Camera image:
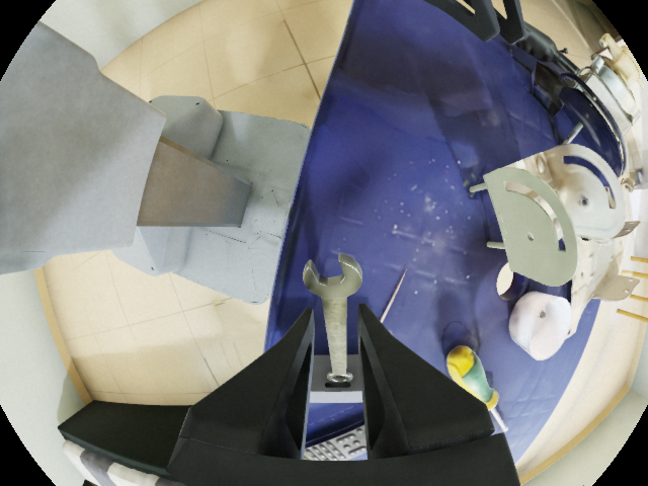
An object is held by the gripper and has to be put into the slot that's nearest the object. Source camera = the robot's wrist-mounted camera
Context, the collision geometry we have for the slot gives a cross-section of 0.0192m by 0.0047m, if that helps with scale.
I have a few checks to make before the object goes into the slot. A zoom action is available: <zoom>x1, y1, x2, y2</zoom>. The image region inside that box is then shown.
<zoom>280, 300, 390, 410</zoom>
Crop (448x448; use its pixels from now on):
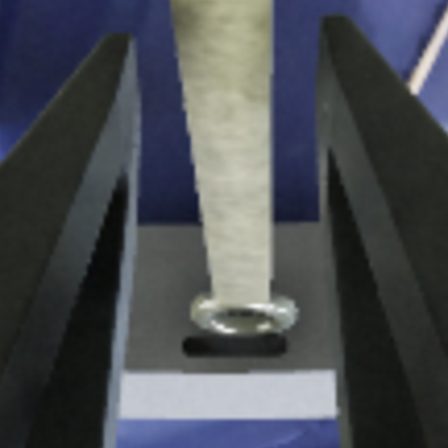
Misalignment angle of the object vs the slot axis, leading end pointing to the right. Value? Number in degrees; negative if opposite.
1
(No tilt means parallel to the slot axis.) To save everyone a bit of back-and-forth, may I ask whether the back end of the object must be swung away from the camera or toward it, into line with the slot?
Away
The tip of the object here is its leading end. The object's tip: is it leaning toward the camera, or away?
away
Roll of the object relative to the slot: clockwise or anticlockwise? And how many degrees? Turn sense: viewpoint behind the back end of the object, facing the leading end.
2° clockwise
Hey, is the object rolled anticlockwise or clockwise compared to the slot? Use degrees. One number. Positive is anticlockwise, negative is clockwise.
-2
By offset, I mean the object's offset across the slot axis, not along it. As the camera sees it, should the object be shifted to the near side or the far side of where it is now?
the near side
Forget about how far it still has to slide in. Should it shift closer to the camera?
Yes
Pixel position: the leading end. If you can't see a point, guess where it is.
(244, 329)
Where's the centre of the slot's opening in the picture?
(235, 346)
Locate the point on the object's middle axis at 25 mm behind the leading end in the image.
(240, 279)
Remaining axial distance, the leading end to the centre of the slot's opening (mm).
2.4 mm
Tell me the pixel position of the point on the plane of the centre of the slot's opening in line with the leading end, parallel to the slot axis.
(244, 335)
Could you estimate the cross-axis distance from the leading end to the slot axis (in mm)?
2.8
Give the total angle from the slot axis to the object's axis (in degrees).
10
